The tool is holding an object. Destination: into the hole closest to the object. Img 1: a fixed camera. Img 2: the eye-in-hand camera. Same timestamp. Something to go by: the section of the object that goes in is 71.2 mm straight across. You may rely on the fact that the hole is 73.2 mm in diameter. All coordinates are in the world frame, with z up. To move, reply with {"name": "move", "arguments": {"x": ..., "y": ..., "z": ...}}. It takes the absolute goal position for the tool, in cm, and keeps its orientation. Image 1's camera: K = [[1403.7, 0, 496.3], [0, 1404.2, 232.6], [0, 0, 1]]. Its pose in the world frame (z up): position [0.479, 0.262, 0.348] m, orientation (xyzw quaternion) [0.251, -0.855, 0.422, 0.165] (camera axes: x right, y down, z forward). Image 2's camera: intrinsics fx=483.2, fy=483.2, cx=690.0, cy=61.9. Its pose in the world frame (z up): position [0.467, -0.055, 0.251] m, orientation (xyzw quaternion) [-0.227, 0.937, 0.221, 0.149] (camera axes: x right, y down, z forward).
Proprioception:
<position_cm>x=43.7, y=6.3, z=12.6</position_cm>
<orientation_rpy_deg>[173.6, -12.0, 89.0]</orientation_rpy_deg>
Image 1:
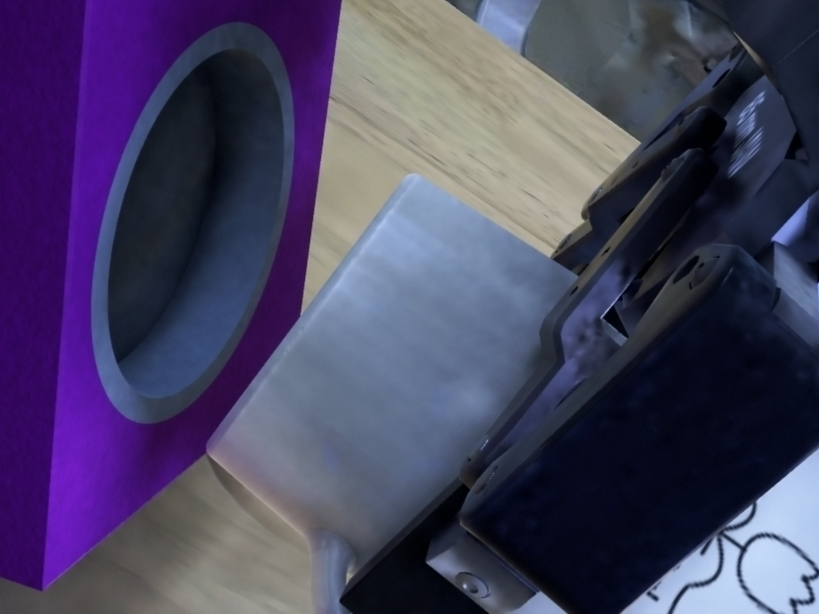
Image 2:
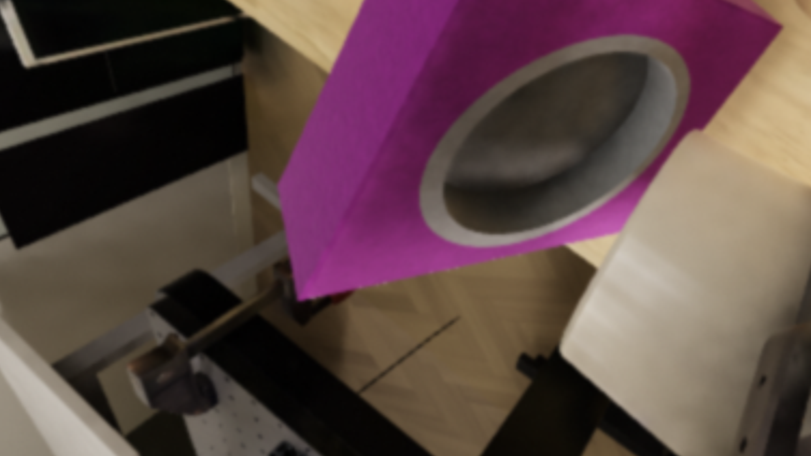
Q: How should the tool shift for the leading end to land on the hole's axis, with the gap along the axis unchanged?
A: {"name": "move", "arguments": {"x": 44.0, "y": 5.5, "z": 13.2}}
